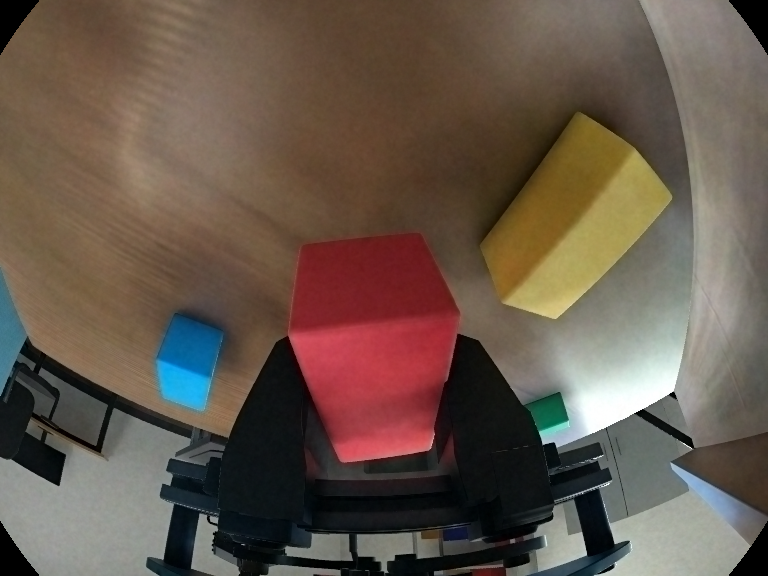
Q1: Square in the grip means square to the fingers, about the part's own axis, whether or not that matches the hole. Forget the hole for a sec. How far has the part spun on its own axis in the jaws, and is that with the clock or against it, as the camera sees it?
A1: 6.4 degrees against the clock

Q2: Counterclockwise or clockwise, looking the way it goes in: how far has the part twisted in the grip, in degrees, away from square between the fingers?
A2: counterclockwise, 6.4 degrees

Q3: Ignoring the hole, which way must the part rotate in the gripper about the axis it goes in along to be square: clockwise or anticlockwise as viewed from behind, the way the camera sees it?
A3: clockwise

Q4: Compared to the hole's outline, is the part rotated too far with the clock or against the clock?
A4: against

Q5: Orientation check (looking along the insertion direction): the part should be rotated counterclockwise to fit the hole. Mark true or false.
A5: False

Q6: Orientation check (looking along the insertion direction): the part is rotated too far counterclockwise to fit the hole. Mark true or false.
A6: True

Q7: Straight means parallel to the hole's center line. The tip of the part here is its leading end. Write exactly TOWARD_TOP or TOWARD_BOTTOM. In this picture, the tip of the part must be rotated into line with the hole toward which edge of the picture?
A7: TOWARD_TOP

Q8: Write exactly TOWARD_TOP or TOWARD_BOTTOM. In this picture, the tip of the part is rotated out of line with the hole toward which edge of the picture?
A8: TOWARD_BOTTOM

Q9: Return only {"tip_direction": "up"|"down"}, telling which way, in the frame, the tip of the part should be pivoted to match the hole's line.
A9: {"tip_direction": "up"}

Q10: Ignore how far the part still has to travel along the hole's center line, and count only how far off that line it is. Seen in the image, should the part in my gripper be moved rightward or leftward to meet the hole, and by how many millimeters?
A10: Rightward, 7 mm

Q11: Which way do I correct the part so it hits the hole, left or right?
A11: right

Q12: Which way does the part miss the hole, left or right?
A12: left

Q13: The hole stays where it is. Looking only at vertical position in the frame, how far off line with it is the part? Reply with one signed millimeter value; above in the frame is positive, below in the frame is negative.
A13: -1 mm

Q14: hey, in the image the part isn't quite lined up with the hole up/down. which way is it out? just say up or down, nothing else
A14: down

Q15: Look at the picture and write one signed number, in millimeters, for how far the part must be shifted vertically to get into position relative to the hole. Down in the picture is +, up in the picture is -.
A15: -1 mm
